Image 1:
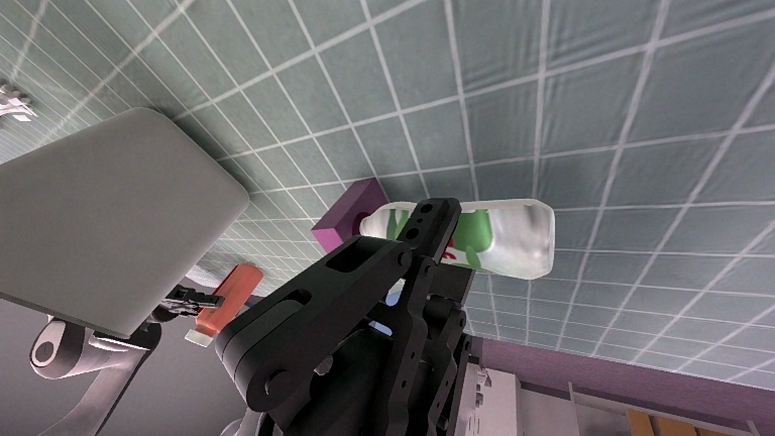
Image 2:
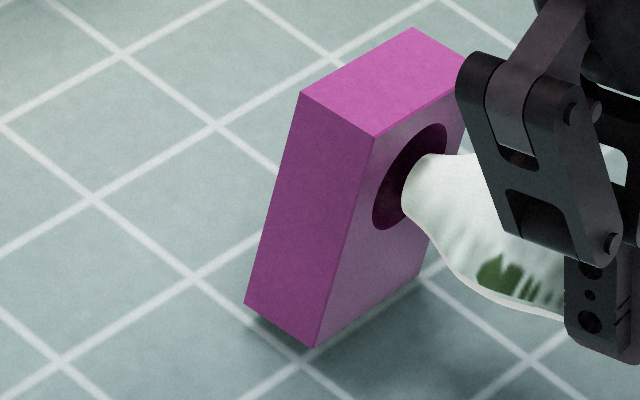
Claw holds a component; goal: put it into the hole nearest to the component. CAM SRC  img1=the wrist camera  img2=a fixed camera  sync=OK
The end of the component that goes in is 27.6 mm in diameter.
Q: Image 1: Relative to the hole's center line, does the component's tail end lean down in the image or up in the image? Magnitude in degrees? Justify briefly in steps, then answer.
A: Leading end at (367, 227)
50 mm back along its center line: (422, 231)
If it were straight, that would be at (427, 222)
The difference has a component of 8.3 px down in the image
At about 1.54 px/mm, that's 8.3 / 1.54 = 5.4 mm
Its tail end leans asin(5.4 / 50) = 6° that way, so its leading end points up in the image
So: Down, 6°

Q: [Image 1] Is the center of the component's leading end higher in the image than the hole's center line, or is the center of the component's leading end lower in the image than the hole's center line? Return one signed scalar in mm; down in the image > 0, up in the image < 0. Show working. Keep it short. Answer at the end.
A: Leading end at (367, 227), hole at (365, 231)
Gap along the axis ≈ 1.7 mm
Pushed straight in, it lands at (365, 228)
Its miss has a component of 3.7 px up in the image
Scale that way ≈ 1.29 px/mm
Offset = 3.7 / 1.29 = 2.9 mm
So: -2.9

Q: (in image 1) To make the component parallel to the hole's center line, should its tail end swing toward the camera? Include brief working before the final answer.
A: Leading end at (367, 227)
50 mm back along its center line: (422, 231)
If it were straight, that would be at (427, 222)
The difference has a component of 4.2 px toward the camera
At about 0.6 px/mm, that's 4.2 / 0.6 = 7.0 mm
Its tail end leans asin(7.0 / 50) = 8° that way, so its leading end points away from the camera
So: No

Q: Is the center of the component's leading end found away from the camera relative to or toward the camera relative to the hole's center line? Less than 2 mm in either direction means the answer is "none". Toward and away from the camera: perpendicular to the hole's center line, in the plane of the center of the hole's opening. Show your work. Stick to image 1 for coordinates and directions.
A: Image 1: leading end at (367, 227), hole at (365, 231)
Image 2: leading end at (417, 183), hole at (409, 176)
Let g be the gap along the axis, d the offset away from image 1's camera, and s the offset downward in image 1
s ≈ -2.9 mm
In image 1 it looks 1.5 mm out along the axis: 0.79 g + 0.61 d + 0.01 s = 1.5
In image 2 it looks 0.4 mm across the axis (down is positive): 1.0 d - 0.02 s = 0.4
Solving: g = 1.7 mm, d = 0.3 mm
So: none
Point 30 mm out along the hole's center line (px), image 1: (398, 229)
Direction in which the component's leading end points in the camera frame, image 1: [-0.77, -0.02, 0.64]
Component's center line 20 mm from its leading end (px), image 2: (483, 211)
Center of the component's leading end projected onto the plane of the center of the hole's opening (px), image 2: (412, 180)

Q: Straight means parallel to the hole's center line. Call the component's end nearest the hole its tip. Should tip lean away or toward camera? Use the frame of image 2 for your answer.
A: toward

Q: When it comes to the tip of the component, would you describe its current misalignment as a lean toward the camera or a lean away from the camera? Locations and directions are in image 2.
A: Away
